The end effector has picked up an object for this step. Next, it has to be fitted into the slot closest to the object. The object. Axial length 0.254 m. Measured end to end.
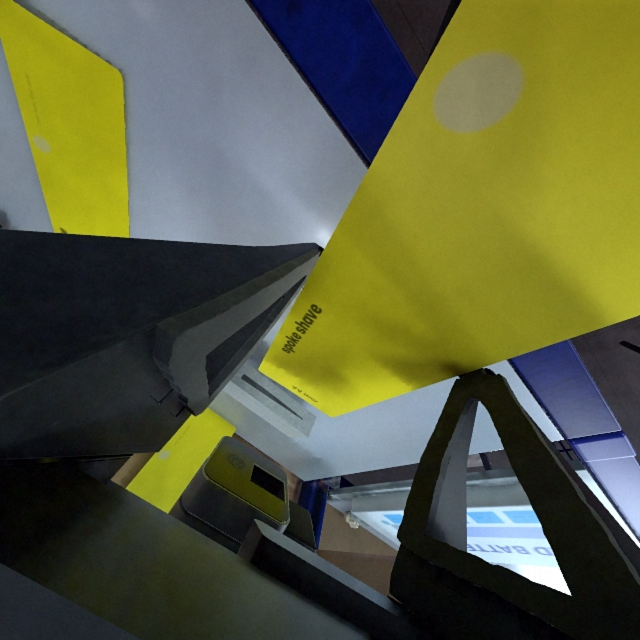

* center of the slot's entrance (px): [274, 397]
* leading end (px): [295, 393]
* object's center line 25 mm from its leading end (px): [305, 386]
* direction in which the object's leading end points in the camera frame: [-0.40, 0.49, 0.77]
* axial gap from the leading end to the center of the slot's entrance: 42.2 mm
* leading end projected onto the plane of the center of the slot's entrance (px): [273, 398]
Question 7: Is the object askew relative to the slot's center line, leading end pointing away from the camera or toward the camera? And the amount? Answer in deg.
away, 11°
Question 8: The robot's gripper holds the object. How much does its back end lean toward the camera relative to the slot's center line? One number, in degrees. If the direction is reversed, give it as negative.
11
